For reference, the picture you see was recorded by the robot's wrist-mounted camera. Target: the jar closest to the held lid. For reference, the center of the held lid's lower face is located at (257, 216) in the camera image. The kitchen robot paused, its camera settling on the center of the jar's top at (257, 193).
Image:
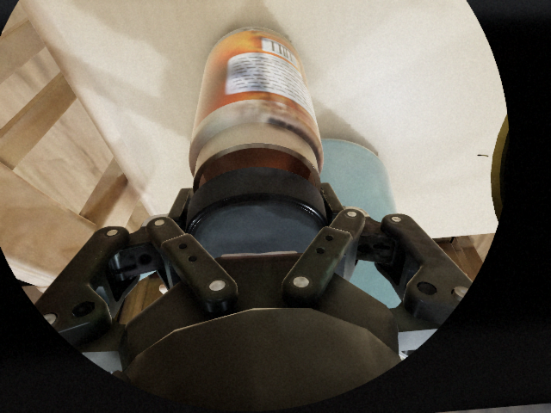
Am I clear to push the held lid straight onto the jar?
No. Shift the held lid 15.0 mm to the near side. Then slide it straight on.

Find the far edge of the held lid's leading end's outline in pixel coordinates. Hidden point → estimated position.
(258, 252)

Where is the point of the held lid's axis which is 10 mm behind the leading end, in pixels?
(257, 231)

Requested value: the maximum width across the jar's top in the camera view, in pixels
129

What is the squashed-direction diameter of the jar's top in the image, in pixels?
88

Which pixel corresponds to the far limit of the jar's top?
(258, 231)

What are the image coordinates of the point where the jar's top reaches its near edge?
(256, 142)

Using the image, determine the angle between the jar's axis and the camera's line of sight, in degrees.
47.2

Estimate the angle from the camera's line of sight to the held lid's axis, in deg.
51.4

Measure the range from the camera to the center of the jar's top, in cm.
16.4 cm

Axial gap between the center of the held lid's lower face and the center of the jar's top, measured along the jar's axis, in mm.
3.1 mm

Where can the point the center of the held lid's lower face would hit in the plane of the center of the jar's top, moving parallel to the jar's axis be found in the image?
(257, 212)
